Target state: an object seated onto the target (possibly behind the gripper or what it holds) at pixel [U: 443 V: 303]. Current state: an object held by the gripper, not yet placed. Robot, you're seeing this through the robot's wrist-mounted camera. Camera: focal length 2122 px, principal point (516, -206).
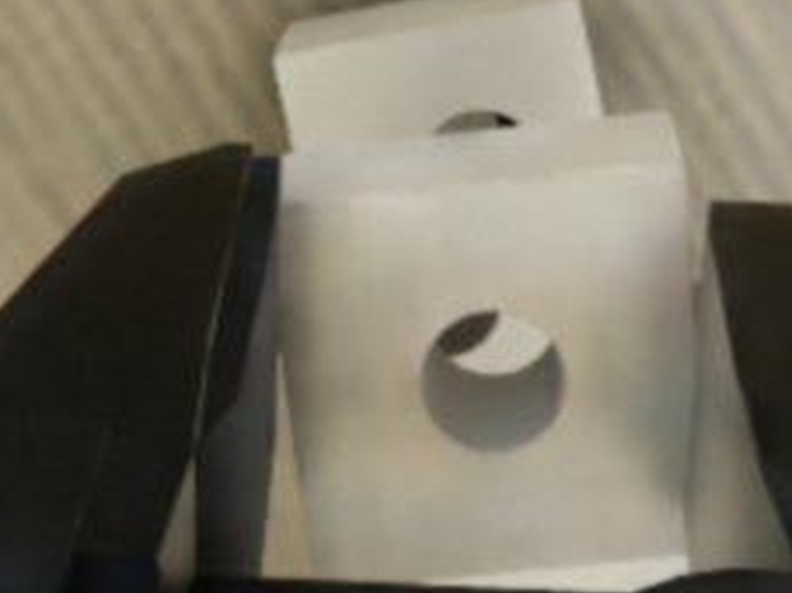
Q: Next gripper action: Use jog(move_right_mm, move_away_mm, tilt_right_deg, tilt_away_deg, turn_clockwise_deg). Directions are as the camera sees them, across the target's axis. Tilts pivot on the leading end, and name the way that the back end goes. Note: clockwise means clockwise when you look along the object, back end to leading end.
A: jog(-4.1, 0.1, 0, 0, 0)
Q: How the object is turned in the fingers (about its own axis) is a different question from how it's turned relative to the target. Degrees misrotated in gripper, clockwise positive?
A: -9°
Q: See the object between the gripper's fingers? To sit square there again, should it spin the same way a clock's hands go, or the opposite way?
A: It should spin the same way as a clock's hands, by 9°.
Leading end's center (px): (495, 310)
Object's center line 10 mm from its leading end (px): (495, 357)
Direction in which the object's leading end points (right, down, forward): [-0.01, -0.10, 0.99]
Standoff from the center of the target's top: 1.3 mm
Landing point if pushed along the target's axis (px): (495, 304)
